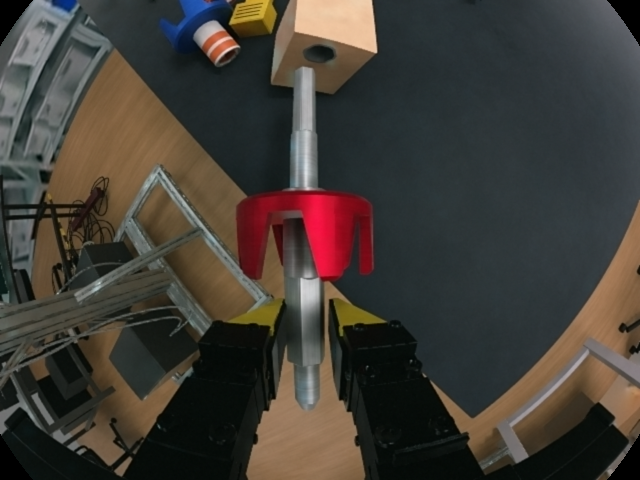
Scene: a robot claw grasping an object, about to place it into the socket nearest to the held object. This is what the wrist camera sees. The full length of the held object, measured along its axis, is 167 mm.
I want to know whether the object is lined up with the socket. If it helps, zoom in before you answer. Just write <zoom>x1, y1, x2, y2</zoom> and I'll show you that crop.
<zoom>240, 20, 360, 140</zoom>
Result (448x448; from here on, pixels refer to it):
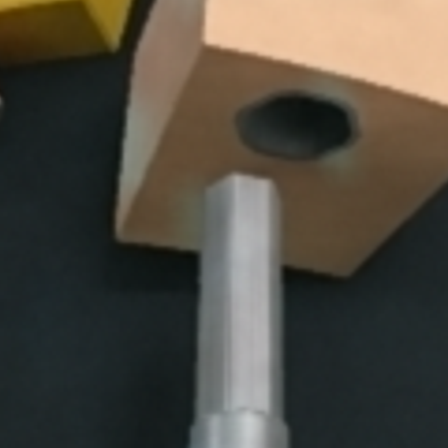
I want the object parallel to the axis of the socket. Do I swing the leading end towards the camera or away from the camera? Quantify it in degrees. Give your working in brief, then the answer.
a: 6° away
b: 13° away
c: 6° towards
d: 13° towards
If it were straight, the object would be seen about 57° from end-on
It's seen about 51° from end-on
Its back end leans 57 - 51 = 6° towards the camera, so its leading end points away from the camera
Answer: c
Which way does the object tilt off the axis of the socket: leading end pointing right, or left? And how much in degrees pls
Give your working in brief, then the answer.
Leading end at (242, 193)
30 mm back along its center line: (239, 375)
If it were straight, that would be at (234, 385)
The difference has a component of 6.1 px right
At about 7.91 px/mm, that's 6.1 / 7.91 = 0.8 mm
Its back end leans asin(0.8 / 30) = 2° that way, so its leading end points left
Answer: Left, 2°
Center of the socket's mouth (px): (297, 127)
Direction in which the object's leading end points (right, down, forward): [-0.01, -1.00, 0.02]
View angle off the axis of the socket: 53°
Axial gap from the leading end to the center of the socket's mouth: 11.9 mm
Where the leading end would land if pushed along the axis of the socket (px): (245, 127)
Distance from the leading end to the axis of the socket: 7.3 mm
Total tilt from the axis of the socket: 6°
